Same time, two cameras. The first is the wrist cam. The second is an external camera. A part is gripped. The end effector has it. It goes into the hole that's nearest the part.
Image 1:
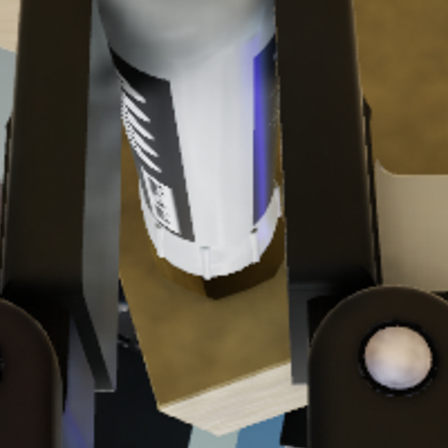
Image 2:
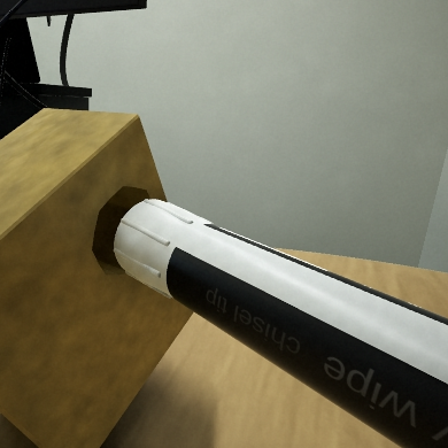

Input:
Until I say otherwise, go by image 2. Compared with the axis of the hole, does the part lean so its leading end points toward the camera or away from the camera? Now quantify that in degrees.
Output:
Away, 10°
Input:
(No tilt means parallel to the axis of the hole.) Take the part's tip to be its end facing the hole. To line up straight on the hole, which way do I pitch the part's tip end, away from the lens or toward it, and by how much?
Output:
Toward the lens, 10°
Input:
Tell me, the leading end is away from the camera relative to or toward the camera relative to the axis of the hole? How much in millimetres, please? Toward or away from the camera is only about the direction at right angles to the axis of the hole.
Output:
Toward, 0.5 mm
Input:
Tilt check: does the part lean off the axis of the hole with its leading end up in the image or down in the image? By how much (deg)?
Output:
Up, 7°
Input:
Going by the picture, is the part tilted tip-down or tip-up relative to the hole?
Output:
tip-up
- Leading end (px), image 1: [211, 211]
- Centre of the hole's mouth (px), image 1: [220, 219]
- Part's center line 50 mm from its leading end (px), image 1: [200, 100]
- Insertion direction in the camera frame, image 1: [0.27, 0.31, 0.91]
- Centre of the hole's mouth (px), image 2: [126, 231]
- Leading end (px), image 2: [145, 236]
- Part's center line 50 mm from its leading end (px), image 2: [354, 345]
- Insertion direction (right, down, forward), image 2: [-0.74, -0.21, 0.64]
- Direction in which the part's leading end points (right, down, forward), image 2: [-0.58, -0.29, 0.77]
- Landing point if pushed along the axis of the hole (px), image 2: [125, 230]
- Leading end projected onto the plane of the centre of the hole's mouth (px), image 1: [221, 222]
